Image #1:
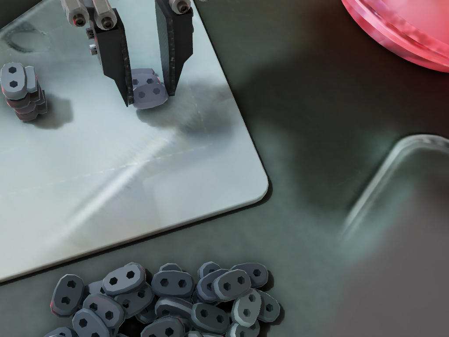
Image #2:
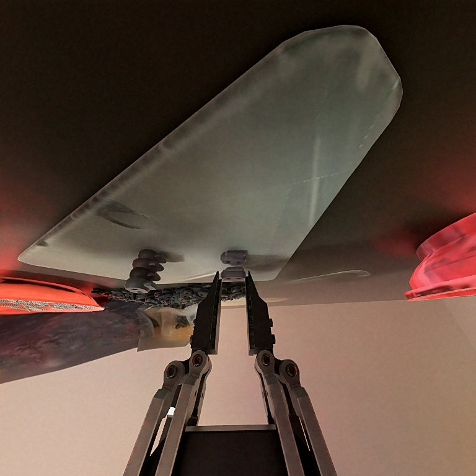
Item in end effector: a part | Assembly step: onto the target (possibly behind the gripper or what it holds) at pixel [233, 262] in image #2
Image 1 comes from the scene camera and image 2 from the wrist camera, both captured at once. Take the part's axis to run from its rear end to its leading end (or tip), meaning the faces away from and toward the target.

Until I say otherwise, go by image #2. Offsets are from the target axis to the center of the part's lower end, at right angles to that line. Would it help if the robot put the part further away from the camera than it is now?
No
